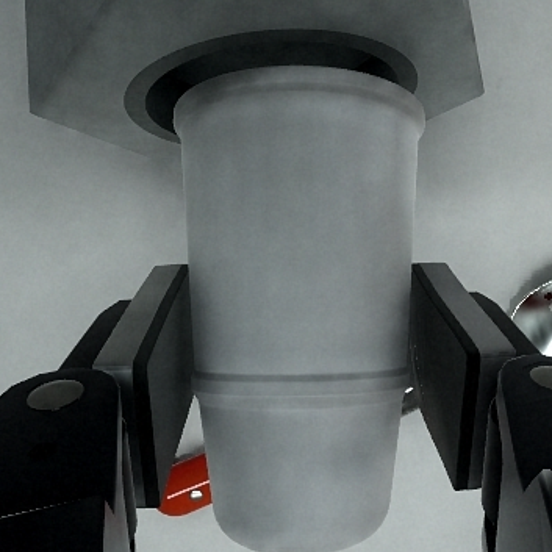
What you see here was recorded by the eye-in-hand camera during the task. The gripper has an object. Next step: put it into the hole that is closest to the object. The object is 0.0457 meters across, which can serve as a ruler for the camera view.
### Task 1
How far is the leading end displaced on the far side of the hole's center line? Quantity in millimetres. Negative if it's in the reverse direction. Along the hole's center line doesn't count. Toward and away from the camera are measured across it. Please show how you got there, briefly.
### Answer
Leading end at [300, 121], hole at [275, 104]
Gap along the axis ≈ 3.6 mm
Pushed straight in, it lands at [298, 103]
Its miss has a component of 0.5 px farther from the camera
Scale that way ≈ 2.11 px/mm
Offset = 0.5 / 2.11 = 0.2 mm
=> 0.2

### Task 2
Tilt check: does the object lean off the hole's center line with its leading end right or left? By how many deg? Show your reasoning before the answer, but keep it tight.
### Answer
Leading end at [300, 121]
50 mm back along its center line: [302, 397]
If it were straight, that would be at [333, 394]
The difference has a component of 31.2 px left
At about 5.79 px/mm, that's 31.2 / 5.79 = 5.4 mm
Its tail end leans asin(5.4 / 50) = 6° that way, so its leading end points right
=> 6° right
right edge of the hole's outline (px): [397, 92]
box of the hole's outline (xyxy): [145, 41, 399, 146]
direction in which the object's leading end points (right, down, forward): [-0.01, -0.99, 0.16]
